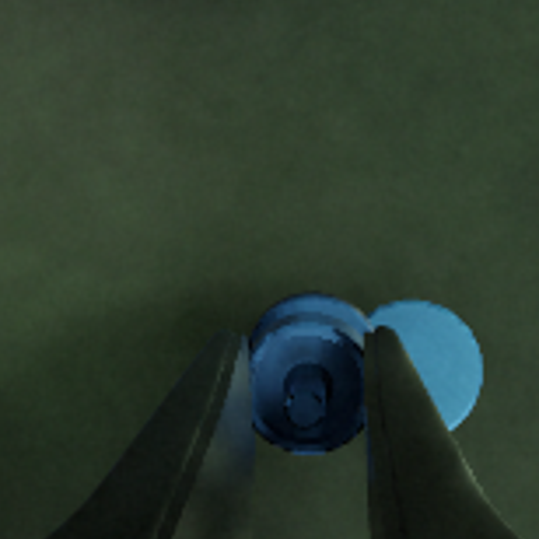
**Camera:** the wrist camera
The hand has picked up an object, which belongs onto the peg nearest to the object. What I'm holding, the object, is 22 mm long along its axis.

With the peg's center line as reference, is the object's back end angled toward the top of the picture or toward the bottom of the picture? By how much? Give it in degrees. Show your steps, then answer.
Leading end at [313, 356]
20 mm back along its center line: [305, 404]
If it were straight, that would be at [309, 347]
The difference has a component of 56.6 px toward the bottom of the picture
At about 10.88 px/mm, that's 56.6 / 10.88 = 5.2 mm
Its back end leans asin(5.2 / 20) = 15° that way, so its leading end points toward the top of the picture
Answer: 15° down
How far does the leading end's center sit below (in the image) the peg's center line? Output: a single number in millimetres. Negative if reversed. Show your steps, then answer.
Leading end at [313, 356], peg at [411, 370]
Gap along the axis ≈ 3.2 mm
Pushed straight on, it lands at [313, 357]
Its miss has a component of 14.5 px toward the top of the picture
Scale that way ≈ 9.0 px/mm
Offset = 14.5 / 9.0 = 1.6 mm
Answer: -1.6
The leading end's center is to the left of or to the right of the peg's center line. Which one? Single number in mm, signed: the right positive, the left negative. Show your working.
Leading end at [313, 356], peg at [411, 370]
Gap along the axis ≈ 3.2 mm
Pushed straight on, it lands at [313, 357]
Its miss has a component of 97.6 px to the left
Scale that way ≈ 9.04 px/mm
Offset = 97.6 / 9.04 = 10.8 mm
Answer: -10.8
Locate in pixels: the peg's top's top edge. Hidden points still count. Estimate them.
[410, 298]
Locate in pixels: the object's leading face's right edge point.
[379, 355]
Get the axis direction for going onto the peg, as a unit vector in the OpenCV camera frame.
[0.03, 0.20, 0.98]
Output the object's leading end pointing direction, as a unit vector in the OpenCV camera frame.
[0.05, -0.07, 1.00]
